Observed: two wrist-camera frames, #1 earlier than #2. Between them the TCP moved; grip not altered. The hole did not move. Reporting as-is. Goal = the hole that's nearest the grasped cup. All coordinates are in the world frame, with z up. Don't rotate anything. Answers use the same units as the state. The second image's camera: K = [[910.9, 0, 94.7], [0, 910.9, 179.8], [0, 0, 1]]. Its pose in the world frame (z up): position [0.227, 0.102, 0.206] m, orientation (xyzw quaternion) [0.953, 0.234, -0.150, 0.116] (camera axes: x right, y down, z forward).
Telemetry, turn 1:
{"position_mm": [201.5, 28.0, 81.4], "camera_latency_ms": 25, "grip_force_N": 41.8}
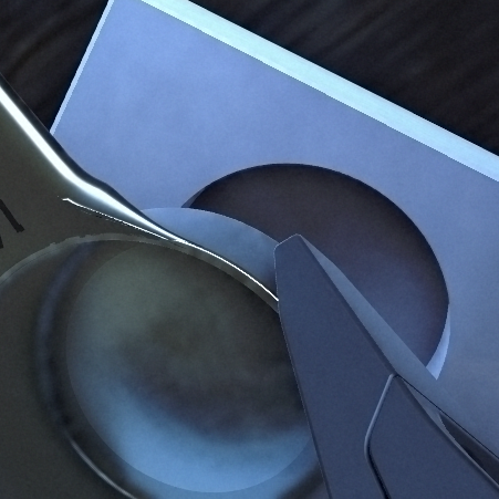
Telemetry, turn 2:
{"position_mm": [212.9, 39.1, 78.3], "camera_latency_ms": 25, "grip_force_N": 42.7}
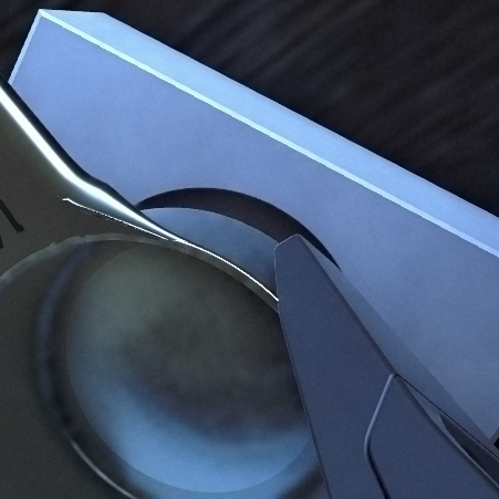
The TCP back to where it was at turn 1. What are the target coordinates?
[201.5, 28.0, 81.4]

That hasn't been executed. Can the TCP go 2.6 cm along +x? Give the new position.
[238.9, 39.1, 78.3]
